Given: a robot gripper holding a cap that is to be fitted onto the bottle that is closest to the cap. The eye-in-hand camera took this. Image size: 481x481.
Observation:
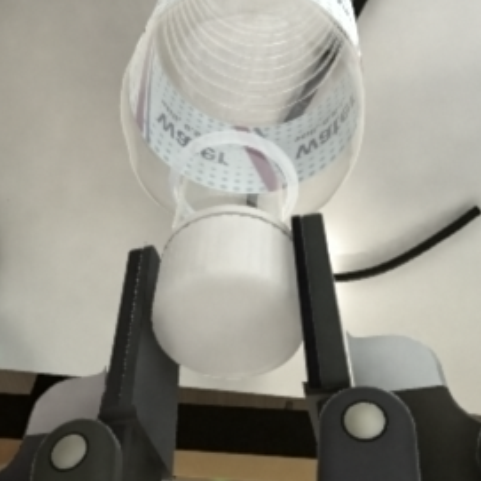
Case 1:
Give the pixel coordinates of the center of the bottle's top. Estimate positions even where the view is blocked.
(226, 239)
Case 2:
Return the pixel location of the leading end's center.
(232, 263)
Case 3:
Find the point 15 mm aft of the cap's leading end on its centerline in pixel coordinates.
(229, 317)
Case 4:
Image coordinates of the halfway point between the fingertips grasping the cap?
(233, 266)
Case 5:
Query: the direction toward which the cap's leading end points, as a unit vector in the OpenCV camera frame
[0.06, -0.58, 0.81]
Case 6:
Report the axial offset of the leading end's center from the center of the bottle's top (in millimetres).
4.6 mm
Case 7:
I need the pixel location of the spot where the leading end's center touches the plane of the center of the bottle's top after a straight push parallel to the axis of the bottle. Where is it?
(234, 247)
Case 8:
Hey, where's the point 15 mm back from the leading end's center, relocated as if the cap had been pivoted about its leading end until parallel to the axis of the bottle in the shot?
(225, 321)
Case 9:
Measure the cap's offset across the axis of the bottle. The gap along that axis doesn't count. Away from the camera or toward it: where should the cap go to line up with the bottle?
Toward it
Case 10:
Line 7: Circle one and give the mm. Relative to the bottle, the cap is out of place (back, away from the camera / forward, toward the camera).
Back, away from the camera, 1.8 mm
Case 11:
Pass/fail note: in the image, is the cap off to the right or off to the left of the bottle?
Off to the right
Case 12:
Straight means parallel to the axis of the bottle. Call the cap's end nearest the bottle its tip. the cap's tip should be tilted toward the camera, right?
yes
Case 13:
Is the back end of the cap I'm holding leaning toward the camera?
Yes.
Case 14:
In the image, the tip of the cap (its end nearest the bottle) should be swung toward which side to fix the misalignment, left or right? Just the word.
right
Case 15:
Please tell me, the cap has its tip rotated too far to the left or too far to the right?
Too far to the left.
